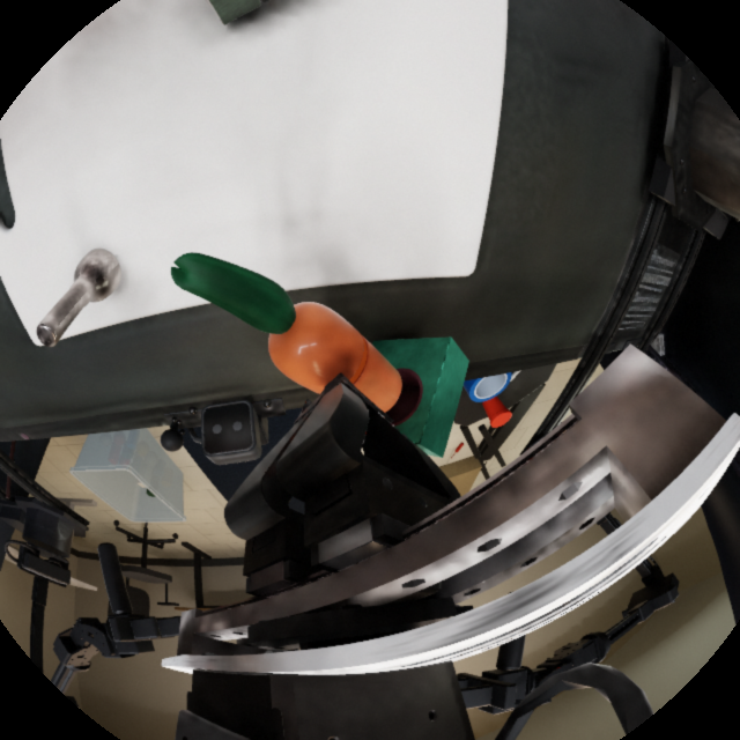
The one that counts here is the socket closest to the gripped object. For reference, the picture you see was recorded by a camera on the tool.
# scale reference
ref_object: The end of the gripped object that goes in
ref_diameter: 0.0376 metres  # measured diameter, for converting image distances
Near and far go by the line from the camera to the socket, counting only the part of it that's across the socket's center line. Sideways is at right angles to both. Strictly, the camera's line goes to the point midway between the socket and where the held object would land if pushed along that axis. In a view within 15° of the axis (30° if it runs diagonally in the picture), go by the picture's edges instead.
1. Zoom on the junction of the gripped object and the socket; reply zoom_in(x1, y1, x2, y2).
zoom_in(170, 230, 510, 570)
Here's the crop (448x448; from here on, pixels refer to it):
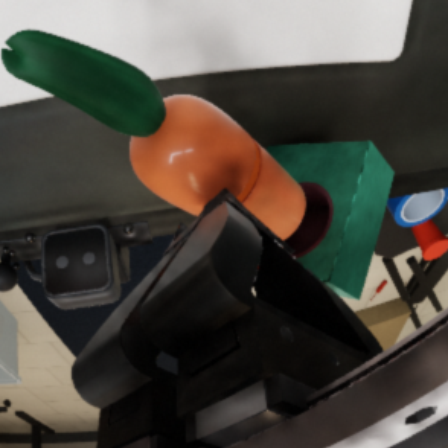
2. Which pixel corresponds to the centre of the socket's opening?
(294, 219)
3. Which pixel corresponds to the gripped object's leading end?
(273, 210)
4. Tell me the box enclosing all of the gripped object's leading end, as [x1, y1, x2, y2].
[244, 178, 306, 245]
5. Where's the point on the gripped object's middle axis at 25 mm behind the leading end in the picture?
(241, 188)
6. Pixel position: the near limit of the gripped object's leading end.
(297, 228)
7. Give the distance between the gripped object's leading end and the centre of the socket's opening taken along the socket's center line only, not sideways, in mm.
17.8
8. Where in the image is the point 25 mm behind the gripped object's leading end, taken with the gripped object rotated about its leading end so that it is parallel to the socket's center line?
(239, 185)
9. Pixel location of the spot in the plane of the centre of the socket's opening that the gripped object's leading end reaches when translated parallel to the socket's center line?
(294, 226)
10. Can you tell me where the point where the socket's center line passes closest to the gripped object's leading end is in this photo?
(274, 204)
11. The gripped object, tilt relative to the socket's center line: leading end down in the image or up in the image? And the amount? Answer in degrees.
1 deg up
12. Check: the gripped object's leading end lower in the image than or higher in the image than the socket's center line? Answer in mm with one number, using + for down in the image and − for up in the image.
2.6
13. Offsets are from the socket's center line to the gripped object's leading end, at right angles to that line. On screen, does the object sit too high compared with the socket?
No
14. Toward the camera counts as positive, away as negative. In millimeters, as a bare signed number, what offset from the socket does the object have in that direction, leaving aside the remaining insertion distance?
2.4
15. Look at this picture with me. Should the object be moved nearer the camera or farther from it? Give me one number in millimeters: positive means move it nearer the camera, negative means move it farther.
-2.4 mm
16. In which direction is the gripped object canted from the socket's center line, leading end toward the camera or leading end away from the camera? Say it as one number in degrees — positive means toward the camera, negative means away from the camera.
-5
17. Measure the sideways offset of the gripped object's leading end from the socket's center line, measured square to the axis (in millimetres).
3.6
